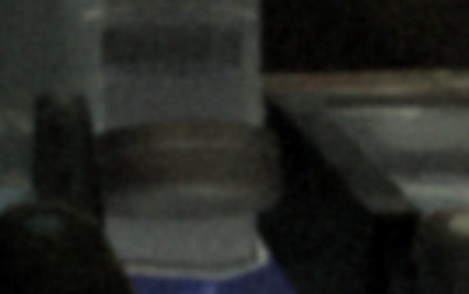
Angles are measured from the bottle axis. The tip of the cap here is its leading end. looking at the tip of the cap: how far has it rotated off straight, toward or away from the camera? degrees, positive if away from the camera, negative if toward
+9°
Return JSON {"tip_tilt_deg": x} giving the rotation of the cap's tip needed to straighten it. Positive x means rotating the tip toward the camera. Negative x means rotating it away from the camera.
{"tip_tilt_deg": 9}
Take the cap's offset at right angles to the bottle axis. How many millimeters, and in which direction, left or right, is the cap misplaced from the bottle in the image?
1.6 mm, right
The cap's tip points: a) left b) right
a
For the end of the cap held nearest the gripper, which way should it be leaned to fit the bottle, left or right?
left
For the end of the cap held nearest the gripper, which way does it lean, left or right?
right
